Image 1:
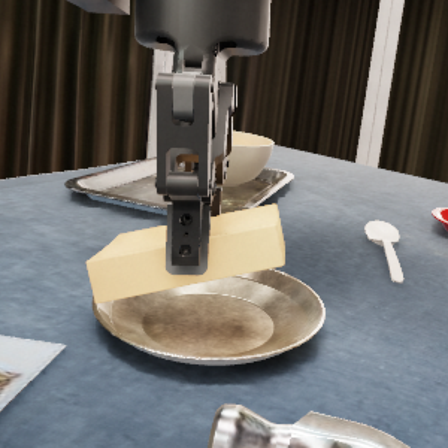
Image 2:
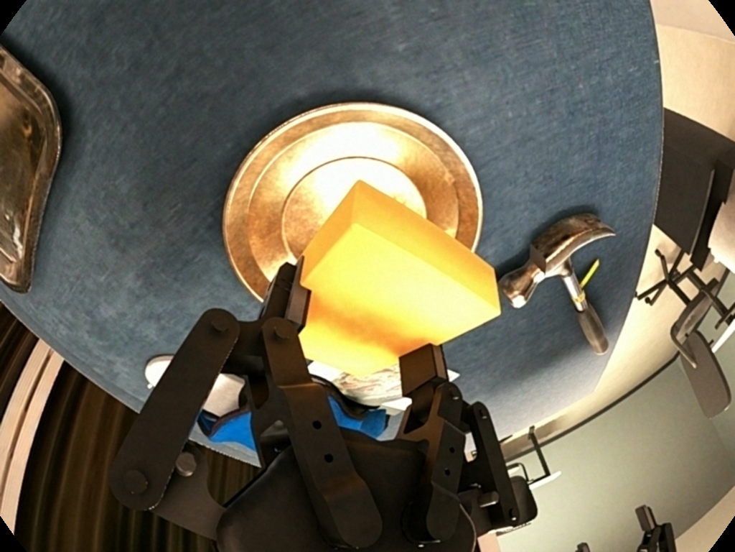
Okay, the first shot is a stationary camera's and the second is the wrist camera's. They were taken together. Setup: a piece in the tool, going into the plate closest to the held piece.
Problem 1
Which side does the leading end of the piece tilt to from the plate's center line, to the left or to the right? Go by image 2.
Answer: Right
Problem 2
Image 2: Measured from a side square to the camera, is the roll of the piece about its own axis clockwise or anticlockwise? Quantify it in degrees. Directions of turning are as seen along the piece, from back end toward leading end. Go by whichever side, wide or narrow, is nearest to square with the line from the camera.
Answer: 27 deg clockwise
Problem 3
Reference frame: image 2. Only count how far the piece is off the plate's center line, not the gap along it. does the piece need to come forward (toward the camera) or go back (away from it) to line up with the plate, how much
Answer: forward, 12.1 mm
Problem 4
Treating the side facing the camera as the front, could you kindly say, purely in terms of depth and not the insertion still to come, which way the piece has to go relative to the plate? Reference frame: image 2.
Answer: Toward the front
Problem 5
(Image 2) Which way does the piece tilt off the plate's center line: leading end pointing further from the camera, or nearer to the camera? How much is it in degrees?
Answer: 10 deg nearer
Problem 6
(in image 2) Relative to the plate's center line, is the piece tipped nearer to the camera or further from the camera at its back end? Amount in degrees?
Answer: 10 deg further
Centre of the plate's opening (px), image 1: (213, 298)
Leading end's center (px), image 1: (199, 267)
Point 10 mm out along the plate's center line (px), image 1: (215, 283)
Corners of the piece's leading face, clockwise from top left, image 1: (126, 269), (283, 237), (287, 265), (93, 305)
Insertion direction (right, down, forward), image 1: [-0.14, 0.98, 0.15]
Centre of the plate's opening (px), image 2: (358, 242)
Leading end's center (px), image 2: (365, 288)
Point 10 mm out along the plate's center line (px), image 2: (361, 253)
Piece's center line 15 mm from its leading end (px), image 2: (361, 315)
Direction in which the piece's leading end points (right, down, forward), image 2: [0.12, -0.77, 0.62]
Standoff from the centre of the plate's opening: 21.9 mm
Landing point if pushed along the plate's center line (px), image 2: (359, 261)
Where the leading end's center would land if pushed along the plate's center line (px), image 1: (195, 302)
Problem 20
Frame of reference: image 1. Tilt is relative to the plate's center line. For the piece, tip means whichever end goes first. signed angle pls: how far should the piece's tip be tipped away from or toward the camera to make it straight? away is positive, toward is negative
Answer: +7°
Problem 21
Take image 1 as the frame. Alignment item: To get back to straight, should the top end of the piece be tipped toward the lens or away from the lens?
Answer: The top end should be tipped 7° toward the lens.
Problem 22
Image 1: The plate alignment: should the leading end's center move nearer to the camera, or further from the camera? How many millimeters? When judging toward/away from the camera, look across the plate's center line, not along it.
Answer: 6.3 mm further
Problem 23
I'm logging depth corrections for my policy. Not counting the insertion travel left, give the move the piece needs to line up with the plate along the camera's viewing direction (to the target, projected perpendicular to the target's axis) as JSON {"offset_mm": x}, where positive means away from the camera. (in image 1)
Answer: {"offset_mm": 6.3}
